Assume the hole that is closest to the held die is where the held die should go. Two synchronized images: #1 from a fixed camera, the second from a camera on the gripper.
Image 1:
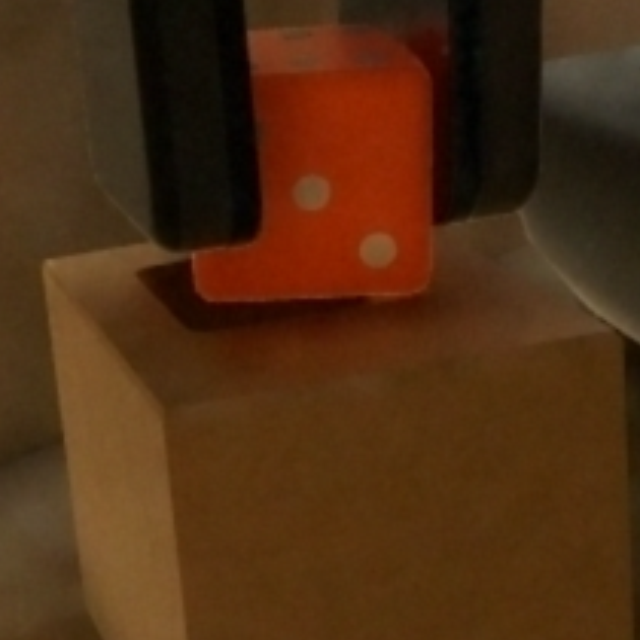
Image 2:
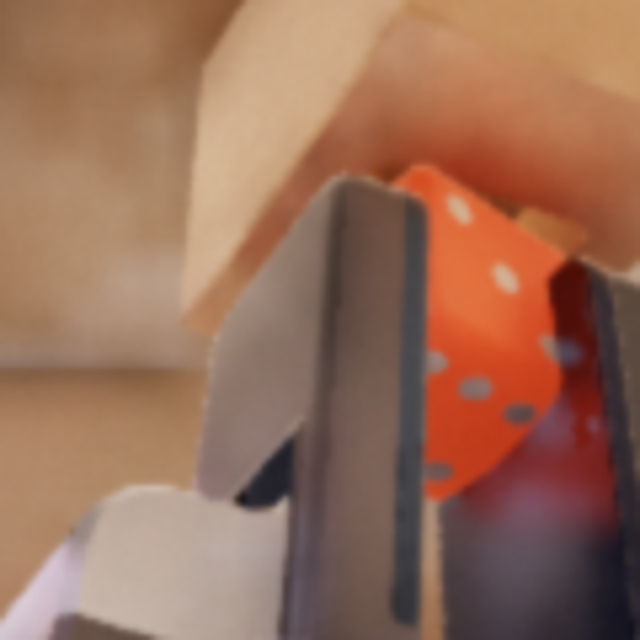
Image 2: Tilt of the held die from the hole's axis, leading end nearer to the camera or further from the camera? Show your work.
Leading end at [427, 260]
10 mm back along its center line: [431, 360]
If it were straight, that would be at [430, 368]
The difference has a component of 7.5 px nearer to the camera
At about 8.48 px/mm, that's 7.5 / 8.48 = 0.9 mm
Its tail end leans asin(0.9 / 10) = 5° that way, so its leading end points further from the camera
Final answer: further
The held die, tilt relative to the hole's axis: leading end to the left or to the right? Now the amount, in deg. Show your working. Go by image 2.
Leading end at [427, 260]
10 mm back along its center line: [431, 360]
If it were straight, that would be at [430, 368]
The difference has a component of 0.6 px to the right
At about 14.36 px/mm, that's 0.6 / 14.36 = 0.0 mm
Its tail end leans asin(0.0 / 10) = 0° that way
Final answer: 0°
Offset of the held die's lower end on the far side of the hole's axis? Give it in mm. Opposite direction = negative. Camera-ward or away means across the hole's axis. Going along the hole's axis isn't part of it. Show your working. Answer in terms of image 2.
Image 2: leading end at [427, 260], hole at [431, 265]
Image 1: leading end at [304, 265], hole at [281, 279]
Let g be the gap along the axis, d the offset away from image 2's camera, and s the offset to the right in image 2
s ≈ -0.3 mm
In image 2 it looks -0.4 mm out along the axis: 0.77 g + 0.64 d = -0.4
In image 1 it looks 1.7 mm across the axis (right is positive): -0.72 d - 0.69 s = 1.7
Solving: g = 1.2 mm, d = -2.1 mm
Final answer: -2.1
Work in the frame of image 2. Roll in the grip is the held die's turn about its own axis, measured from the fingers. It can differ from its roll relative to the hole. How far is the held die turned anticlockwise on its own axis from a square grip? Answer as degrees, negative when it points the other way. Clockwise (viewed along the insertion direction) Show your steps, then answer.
Across its leading end, its midline runs from [348, 210] to [501, 306]
Square in the fingers, that would run from [335, 225] to [515, 293]
So it's rolled about 13° clockwise
Final answer: -13
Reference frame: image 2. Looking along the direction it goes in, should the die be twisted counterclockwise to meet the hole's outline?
Yes.
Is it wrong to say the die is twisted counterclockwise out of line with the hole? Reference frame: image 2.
Yes
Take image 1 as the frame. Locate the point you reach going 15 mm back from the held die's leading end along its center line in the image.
[300, 52]
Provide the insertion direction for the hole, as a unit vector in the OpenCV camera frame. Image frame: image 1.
[0.14, 0.95, 0.28]
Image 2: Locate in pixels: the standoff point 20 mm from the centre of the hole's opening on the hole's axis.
[439, 489]
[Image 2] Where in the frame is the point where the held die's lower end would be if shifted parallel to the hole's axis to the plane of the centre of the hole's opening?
[426, 248]
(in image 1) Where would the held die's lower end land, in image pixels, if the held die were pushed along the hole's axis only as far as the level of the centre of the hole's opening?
[306, 281]
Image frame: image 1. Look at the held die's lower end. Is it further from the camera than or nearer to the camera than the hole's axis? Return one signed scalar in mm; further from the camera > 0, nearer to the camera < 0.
-1.1
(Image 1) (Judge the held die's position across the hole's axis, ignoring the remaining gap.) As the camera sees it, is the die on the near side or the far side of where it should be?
the near side
